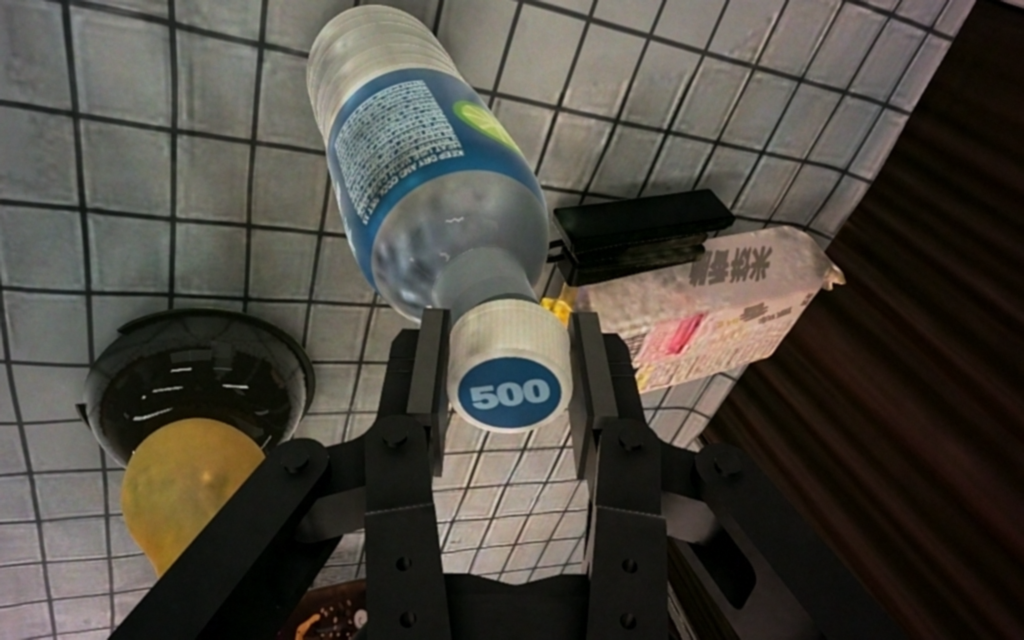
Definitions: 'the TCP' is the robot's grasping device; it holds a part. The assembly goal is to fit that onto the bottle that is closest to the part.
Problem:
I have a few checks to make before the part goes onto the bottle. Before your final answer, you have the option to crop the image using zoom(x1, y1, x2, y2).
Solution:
zoom(440, 230, 620, 410)
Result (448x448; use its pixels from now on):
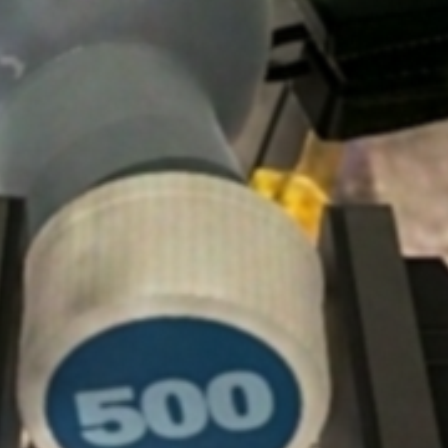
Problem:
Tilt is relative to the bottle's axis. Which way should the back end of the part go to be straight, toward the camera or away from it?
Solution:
Away from the camera, by 7°.
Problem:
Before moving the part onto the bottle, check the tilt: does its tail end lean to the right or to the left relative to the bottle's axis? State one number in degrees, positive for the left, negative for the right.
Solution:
17
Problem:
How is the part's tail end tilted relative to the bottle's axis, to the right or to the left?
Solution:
left
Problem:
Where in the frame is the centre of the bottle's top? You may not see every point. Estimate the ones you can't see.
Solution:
[151, 250]
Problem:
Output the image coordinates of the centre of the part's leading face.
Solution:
[172, 288]
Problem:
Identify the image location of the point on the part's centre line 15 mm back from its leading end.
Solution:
[173, 393]
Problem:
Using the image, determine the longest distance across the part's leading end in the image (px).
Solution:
301 px
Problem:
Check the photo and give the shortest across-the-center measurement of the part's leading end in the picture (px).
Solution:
221 px
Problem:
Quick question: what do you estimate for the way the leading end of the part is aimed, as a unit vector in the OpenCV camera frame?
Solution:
[-0.01, -0.65, 0.76]
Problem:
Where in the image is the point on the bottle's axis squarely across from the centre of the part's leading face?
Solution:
[170, 289]
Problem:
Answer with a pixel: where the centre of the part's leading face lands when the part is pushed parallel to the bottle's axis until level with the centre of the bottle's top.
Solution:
[154, 250]
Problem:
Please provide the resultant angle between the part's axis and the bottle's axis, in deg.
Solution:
18 degrees
